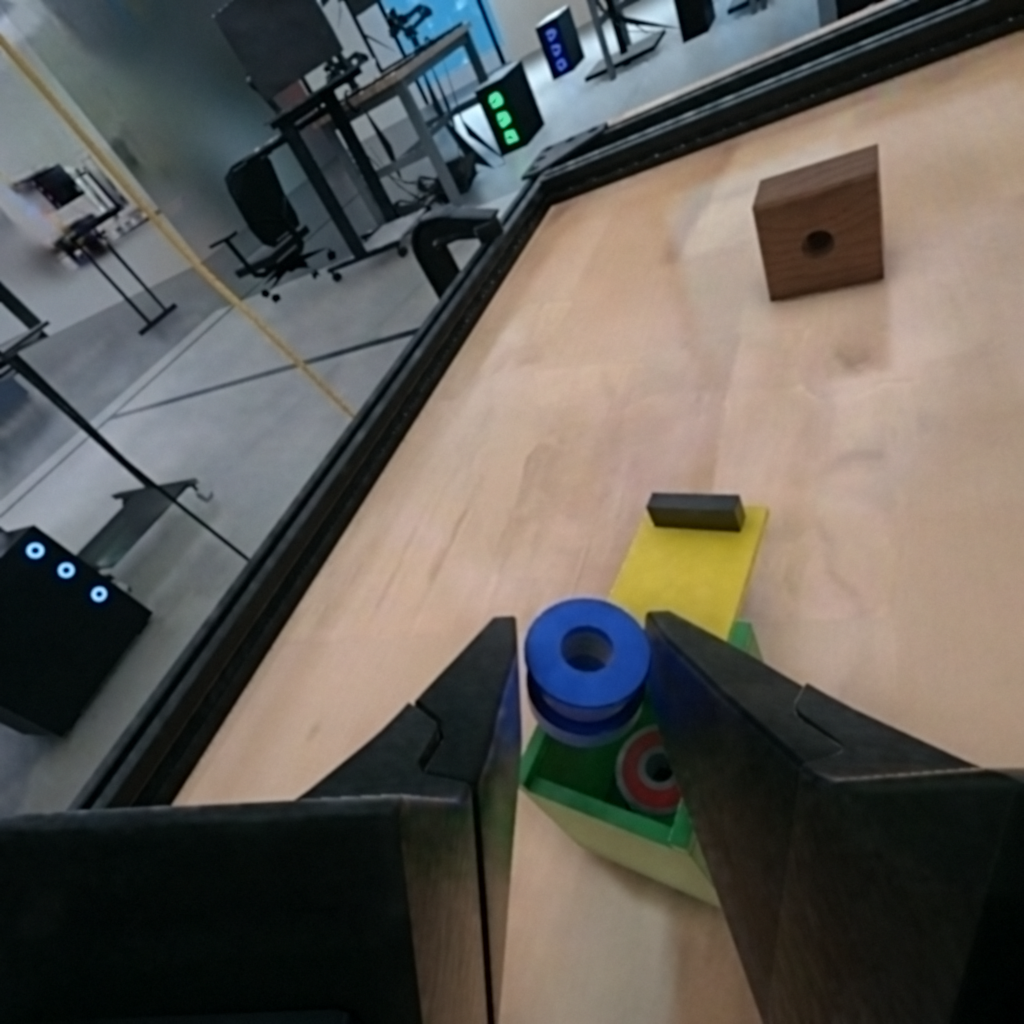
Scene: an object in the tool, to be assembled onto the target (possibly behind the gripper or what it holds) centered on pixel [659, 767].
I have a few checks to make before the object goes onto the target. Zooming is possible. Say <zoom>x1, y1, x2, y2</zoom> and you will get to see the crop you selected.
<zoom>450, 560, 780, 890</zoom>
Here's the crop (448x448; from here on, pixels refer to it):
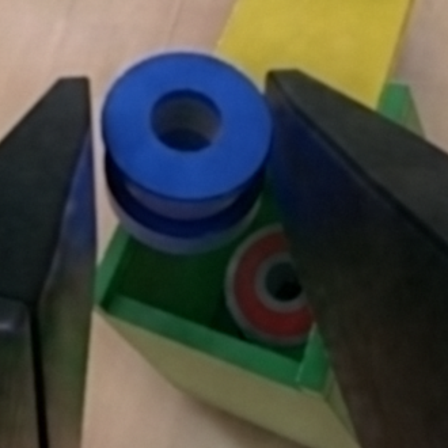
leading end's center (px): (182, 178)
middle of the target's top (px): (284, 281)
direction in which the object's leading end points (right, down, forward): [0.05, 0.69, 0.72]
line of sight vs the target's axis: 27°
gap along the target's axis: 32.2 mm
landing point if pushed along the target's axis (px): (257, 284)
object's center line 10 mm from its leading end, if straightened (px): (152, 136)
